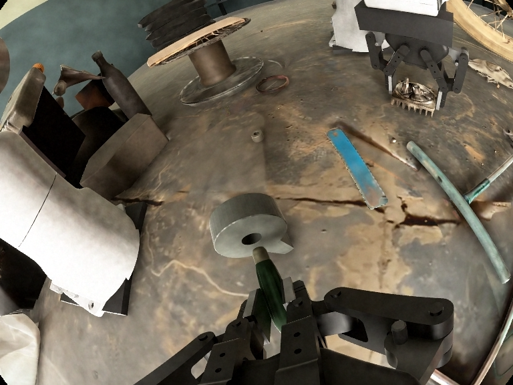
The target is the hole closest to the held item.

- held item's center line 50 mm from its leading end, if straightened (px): [281, 310]
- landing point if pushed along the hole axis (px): [254, 239]

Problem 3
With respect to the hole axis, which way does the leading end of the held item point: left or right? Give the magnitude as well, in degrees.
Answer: 0°

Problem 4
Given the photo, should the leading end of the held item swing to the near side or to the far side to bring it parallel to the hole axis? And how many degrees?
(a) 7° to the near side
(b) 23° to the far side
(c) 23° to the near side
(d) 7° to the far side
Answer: d

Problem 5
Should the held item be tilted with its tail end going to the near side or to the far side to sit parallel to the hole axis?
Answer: near side
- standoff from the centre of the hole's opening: 7.6 mm
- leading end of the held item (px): [257, 247]
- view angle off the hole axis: 61°
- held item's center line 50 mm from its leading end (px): [281, 311]
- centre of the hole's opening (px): [251, 239]
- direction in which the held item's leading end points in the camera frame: [-0.32, -0.77, 0.55]
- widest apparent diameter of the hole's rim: 21 px
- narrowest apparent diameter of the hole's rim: 10 px
